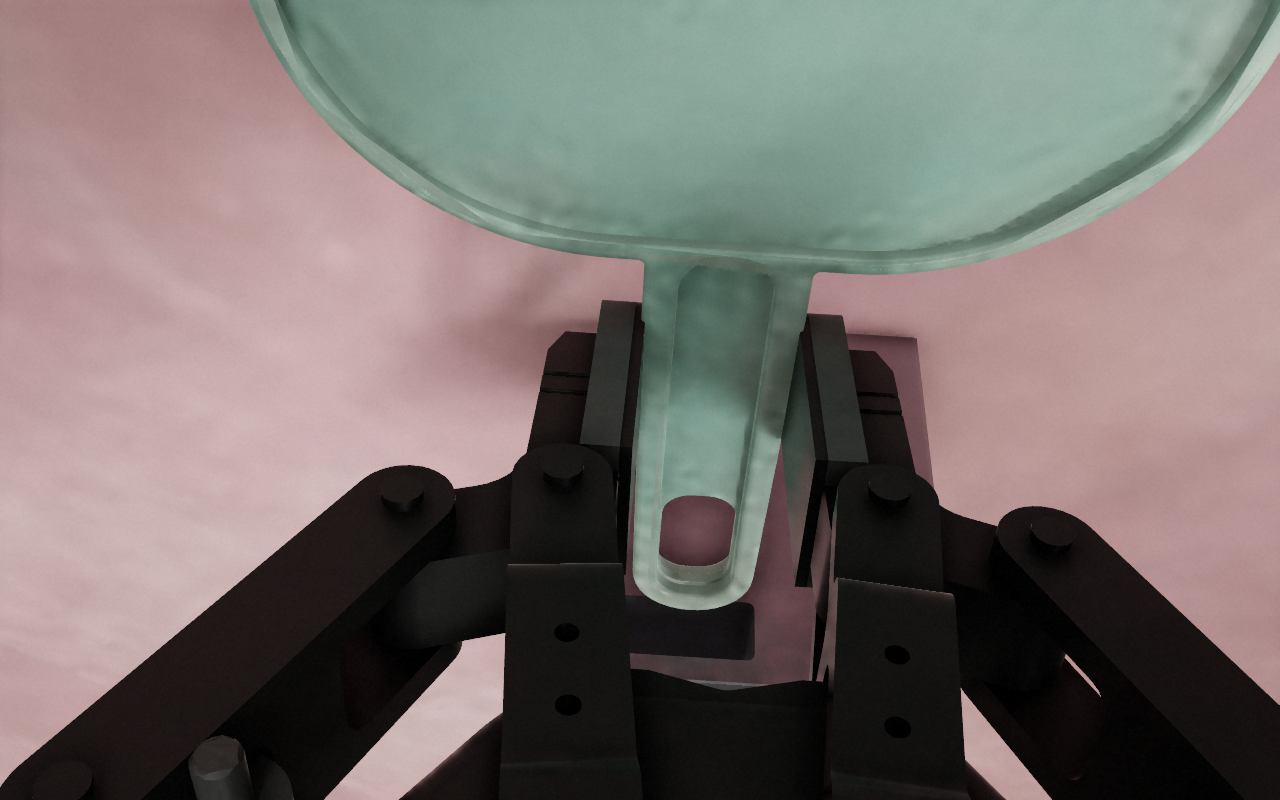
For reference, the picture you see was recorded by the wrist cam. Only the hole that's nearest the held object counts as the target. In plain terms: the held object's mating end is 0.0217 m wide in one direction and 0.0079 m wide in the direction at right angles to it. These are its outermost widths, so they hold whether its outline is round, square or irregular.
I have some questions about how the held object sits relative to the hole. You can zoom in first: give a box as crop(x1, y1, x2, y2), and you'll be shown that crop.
crop(450, 260, 920, 730)
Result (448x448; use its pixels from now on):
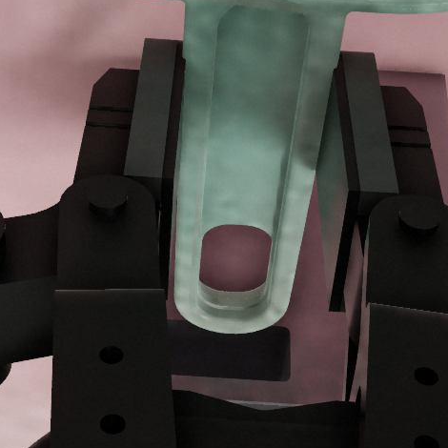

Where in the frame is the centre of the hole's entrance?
(223, 349)

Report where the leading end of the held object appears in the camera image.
(227, 319)

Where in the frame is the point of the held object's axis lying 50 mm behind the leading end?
(249, 132)

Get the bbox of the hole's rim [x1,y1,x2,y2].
[154, 318, 290, 382]

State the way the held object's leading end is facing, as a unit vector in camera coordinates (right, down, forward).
[-0.04, 0.72, 0.70]

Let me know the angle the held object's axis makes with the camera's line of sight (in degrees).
37 deg

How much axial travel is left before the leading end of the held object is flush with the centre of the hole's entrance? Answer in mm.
3 mm

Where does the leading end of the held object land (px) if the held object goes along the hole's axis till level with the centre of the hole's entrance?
(226, 328)

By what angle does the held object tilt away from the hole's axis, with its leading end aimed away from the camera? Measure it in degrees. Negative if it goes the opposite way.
-7

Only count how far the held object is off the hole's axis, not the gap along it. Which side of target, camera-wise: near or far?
Far.

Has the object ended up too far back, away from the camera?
Yes
